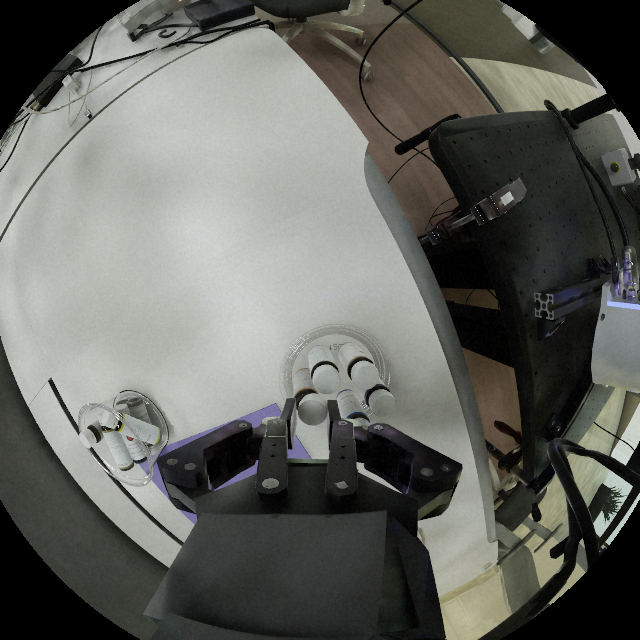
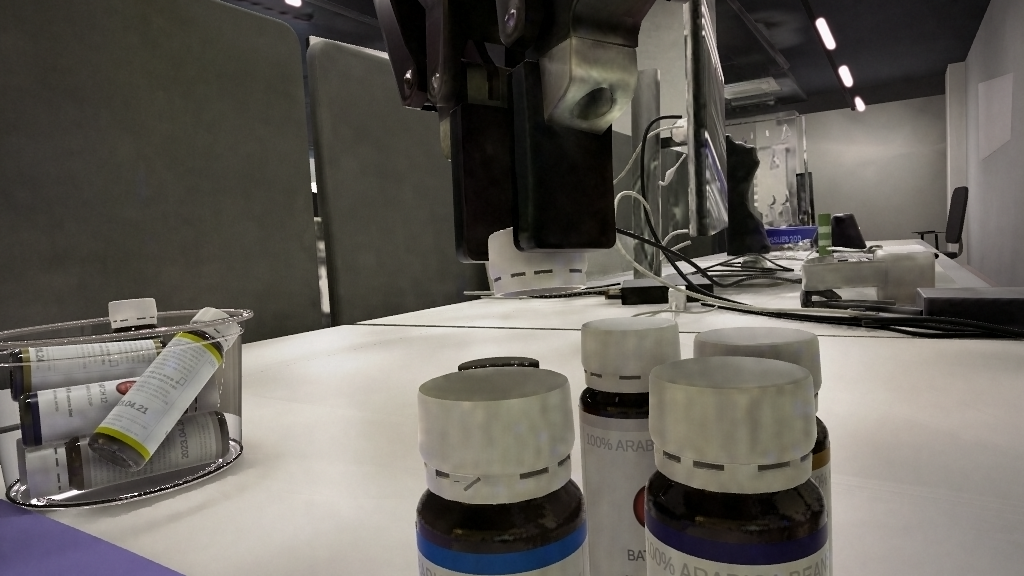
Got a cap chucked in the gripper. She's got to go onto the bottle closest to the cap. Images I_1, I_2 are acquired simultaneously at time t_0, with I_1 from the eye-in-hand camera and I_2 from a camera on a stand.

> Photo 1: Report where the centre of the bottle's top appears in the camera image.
(307, 407)
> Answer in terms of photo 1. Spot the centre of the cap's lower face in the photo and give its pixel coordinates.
(314, 405)
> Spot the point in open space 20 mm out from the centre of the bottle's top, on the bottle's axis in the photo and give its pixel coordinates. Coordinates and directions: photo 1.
(308, 418)
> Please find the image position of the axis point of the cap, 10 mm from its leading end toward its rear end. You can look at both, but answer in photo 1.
(312, 411)
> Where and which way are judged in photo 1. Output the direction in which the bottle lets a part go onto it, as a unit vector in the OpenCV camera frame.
[-0.08, -0.14, 0.99]
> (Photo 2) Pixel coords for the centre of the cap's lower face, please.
(540, 291)
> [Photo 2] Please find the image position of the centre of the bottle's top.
(498, 364)
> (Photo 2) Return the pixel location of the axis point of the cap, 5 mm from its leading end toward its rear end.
(538, 269)
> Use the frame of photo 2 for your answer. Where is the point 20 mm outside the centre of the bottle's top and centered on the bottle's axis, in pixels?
(493, 275)
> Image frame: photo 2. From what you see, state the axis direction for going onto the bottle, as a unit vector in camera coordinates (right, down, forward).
[0.06, 1.00, 0.07]
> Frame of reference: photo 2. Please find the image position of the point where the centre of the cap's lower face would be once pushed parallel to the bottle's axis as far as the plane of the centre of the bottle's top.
(544, 360)
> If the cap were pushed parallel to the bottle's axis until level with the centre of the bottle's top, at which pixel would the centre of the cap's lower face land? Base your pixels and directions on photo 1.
(312, 397)
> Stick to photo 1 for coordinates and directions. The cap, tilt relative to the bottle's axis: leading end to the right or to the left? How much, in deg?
right, 9 degrees
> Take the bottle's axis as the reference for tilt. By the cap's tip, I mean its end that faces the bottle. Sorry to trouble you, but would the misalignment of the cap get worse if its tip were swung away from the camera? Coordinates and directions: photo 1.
Yes
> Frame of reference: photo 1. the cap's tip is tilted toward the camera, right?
no
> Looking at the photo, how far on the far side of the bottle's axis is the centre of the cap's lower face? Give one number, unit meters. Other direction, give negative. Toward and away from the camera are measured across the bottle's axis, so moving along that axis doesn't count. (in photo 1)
-0.0089
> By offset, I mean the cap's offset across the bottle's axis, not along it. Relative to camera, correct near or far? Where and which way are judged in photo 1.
Far
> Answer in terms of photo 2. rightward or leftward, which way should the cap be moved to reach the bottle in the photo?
leftward
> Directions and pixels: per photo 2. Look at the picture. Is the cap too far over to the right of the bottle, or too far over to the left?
right
